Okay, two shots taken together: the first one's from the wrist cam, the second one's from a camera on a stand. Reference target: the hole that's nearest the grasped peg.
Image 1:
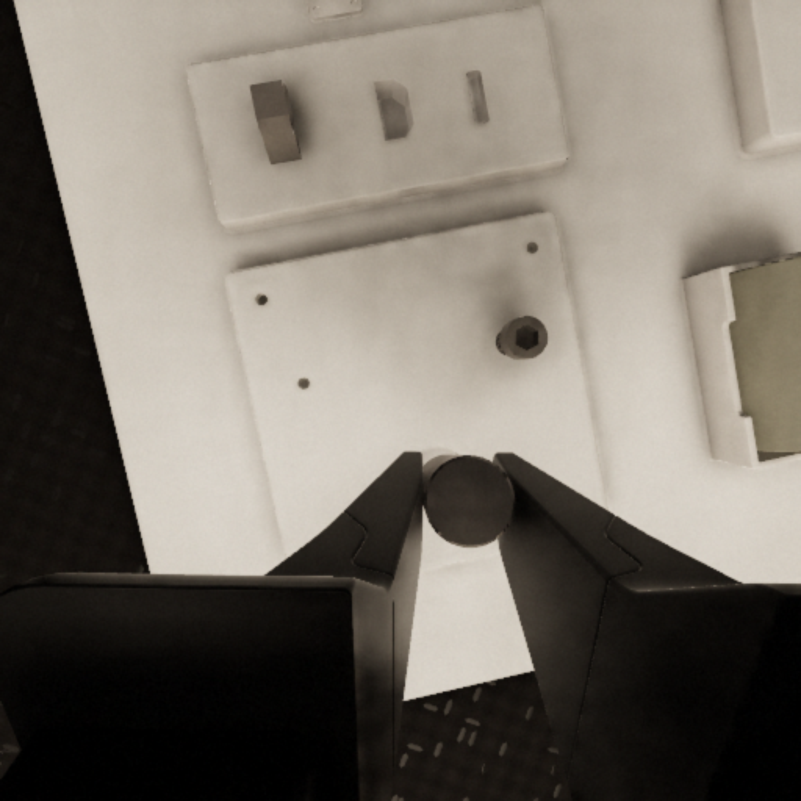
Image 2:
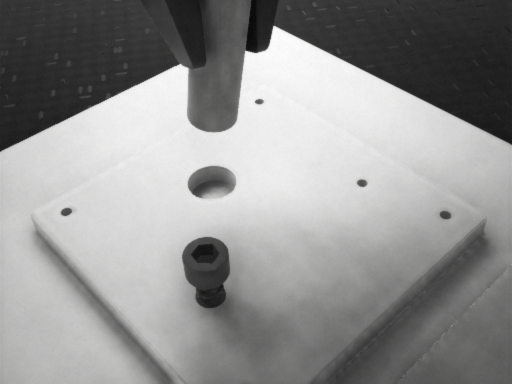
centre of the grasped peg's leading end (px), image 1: [446, 484]
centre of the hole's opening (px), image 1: [437, 470]
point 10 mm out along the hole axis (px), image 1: [442, 476]
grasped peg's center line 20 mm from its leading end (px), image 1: [453, 489]
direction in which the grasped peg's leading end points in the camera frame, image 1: [0.01, 0.10, 0.99]
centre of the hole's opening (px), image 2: [212, 181]
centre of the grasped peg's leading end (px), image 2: [212, 115]
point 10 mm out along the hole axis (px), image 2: [209, 160]
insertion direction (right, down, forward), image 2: [0.03, 0.72, 0.70]
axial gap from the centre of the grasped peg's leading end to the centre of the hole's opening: 30.0 mm
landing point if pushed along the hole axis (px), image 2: [218, 183]
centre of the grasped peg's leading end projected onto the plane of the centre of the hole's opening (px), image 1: [433, 464]
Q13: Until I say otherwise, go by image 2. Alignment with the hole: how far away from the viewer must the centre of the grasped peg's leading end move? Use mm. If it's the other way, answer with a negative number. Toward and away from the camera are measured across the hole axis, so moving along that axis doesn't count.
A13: 1.3
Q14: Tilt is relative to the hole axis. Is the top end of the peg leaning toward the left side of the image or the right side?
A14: Right side
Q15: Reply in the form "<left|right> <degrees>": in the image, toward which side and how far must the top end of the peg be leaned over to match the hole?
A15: left 7
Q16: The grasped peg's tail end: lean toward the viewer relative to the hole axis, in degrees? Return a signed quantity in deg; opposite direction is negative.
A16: 7
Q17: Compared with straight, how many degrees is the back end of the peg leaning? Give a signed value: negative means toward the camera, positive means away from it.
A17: -7°
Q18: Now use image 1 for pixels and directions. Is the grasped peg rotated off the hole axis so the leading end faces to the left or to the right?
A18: right
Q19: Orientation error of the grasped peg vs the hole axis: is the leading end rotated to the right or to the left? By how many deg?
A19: right, 4 deg
